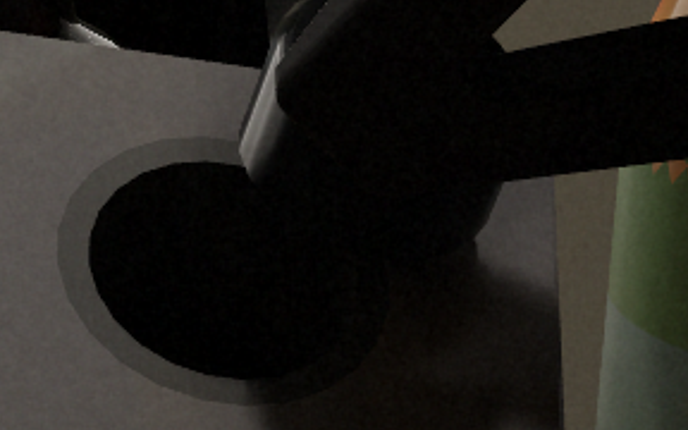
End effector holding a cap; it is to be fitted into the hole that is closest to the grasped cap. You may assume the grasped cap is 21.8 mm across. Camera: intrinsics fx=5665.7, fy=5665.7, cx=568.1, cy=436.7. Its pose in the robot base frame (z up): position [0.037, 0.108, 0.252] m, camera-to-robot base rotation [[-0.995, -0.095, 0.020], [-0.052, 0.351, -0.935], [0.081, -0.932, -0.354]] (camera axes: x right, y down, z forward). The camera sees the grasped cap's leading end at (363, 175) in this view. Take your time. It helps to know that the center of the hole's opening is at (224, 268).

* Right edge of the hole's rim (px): (354, 315)
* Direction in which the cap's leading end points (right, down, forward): [-0.31, 0.69, 0.66]
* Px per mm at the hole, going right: 12.2
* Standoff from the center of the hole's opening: 5 mm
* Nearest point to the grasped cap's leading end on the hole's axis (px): (236, 233)
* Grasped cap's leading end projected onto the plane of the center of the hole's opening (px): (350, 210)

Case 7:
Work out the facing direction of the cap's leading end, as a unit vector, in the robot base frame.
[0.25, -0.36, -0.90]

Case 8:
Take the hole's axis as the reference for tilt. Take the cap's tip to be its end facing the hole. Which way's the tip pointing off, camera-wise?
Toward the camera.

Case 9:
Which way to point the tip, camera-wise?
Away from the camera.

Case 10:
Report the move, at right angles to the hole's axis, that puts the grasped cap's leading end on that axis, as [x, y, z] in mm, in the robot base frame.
[9.4, 9.1, -3.0]

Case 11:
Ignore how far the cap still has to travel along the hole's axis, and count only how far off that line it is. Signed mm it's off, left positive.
-8 mm

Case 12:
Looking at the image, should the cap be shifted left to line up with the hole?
Yes

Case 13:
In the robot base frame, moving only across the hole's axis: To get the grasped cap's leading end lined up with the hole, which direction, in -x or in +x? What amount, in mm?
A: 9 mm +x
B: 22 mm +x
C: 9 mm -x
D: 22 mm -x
A

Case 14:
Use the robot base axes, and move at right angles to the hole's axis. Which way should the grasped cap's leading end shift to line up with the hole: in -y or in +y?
+y

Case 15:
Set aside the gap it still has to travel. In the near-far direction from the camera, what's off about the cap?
It's too far from the camera.

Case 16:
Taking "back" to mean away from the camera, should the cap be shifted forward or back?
forward
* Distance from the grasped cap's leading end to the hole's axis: 13 mm
